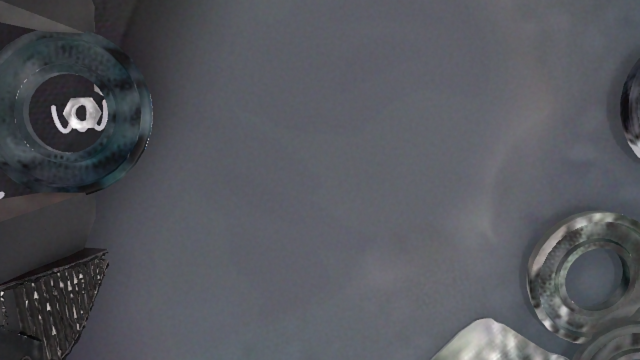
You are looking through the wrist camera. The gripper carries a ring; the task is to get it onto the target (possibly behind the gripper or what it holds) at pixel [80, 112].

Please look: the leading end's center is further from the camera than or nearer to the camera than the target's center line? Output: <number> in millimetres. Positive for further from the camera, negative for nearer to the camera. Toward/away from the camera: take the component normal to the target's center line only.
2
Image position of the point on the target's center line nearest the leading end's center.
[76, 112]
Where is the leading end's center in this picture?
[70, 113]
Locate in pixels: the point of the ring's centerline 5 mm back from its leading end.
[65, 112]
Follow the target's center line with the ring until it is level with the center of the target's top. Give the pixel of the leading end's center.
[73, 113]
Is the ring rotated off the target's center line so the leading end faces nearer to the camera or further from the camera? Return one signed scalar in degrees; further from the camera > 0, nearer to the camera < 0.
2.5
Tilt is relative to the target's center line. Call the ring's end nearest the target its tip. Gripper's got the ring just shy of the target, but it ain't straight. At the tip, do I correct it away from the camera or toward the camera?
Toward
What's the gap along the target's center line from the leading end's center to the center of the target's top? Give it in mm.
Hard to tell when looking along the axis: roughly 0 to 18 mm. A side view would help.
